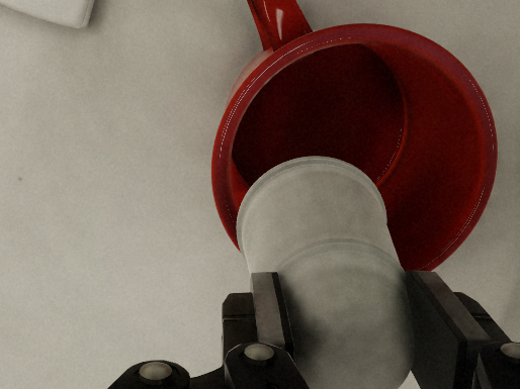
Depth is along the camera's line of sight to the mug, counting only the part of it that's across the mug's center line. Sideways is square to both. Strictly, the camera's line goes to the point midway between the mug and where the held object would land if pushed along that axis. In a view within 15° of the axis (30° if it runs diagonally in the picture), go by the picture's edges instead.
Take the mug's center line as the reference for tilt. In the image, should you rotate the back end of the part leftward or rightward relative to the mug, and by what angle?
Rightward, 3.3°
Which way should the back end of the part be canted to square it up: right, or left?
It should be canted right.
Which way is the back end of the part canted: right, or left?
It's canted left.
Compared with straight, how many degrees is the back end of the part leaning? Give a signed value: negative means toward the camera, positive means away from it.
+5.3°
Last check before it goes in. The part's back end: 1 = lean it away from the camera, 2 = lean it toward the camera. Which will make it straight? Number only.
2
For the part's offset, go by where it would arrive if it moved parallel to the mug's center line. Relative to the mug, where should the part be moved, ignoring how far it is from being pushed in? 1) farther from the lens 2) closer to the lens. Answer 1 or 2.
2
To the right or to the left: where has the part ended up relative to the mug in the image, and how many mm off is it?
To the left, 20.6 mm
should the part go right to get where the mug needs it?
yes
